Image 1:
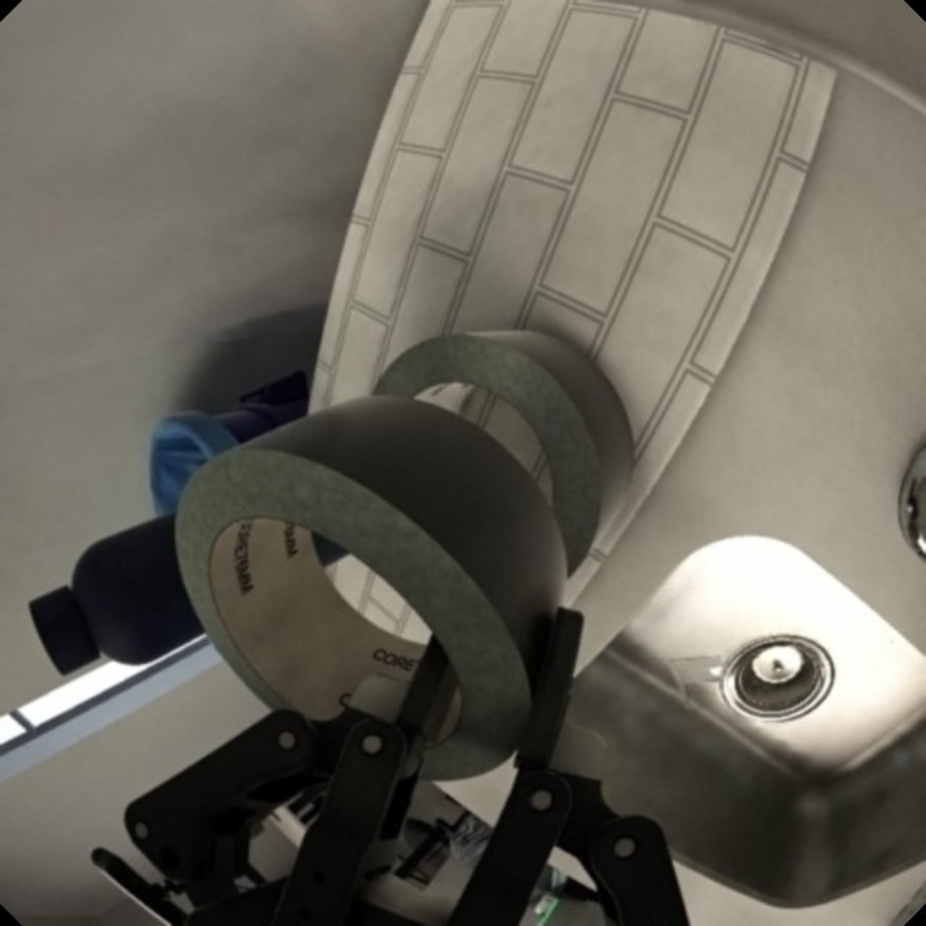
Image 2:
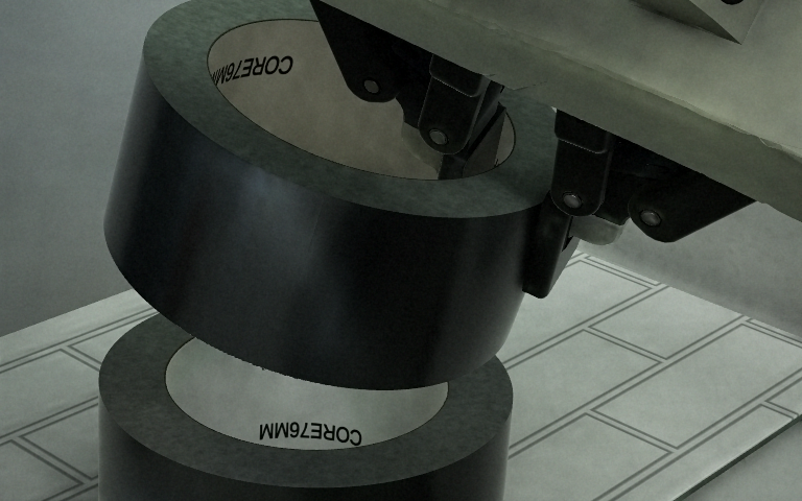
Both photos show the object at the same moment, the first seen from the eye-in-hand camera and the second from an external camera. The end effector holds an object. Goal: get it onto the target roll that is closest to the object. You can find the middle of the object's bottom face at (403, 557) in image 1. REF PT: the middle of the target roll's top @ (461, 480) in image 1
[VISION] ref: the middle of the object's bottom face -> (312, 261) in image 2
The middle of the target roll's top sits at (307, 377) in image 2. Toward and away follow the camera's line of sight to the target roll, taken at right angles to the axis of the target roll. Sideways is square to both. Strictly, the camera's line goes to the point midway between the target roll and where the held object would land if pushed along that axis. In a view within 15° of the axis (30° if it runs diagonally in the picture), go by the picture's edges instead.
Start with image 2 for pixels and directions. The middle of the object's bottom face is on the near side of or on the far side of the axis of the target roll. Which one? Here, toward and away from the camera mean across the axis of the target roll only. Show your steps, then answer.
Image 2: leading end at (312, 261), target roll at (307, 377)
Image 1: leading end at (403, 557), target roll at (461, 480)
Let g be the gap along the axis, d the offset away from image 2's camera, and s the offset to the right in image 2
s ≈ -0.1 mm
In image 2 it looks 29.9 mm out along the axis: 0.88 g + 0.47 d = 29.9
In image 1 it looks 13.5 mm across the axis (down is positive): -0.97 d + 0.26 s = 13.5
Solving: g = 41.4 mm, d = -13.9 mm
=> Near side
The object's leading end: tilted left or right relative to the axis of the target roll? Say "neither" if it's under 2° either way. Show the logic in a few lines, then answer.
Leading end at (312, 261)
30 mm back along its center line: (343, 162)
If it were straight, that would be at (318, 152)
The difference has a component of 25.2 px right
At about 4.0 px/mm, that's 25.2 / 4.0 = 6.3 mm
Its tail end leans asin(6.3 / 30) = 12° that way, so its leading end points left
=> Left
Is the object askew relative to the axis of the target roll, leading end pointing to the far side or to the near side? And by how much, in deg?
Far side, 7°
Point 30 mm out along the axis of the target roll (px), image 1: (412, 506)
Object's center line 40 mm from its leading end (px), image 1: (337, 633)
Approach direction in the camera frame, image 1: [0.56, -0.27, 0.78]
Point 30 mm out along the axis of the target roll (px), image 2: (312, 278)
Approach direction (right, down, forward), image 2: [-0.07, 0.91, 0.41]
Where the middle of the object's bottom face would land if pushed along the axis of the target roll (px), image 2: (305, 402)
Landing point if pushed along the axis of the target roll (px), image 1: (471, 513)
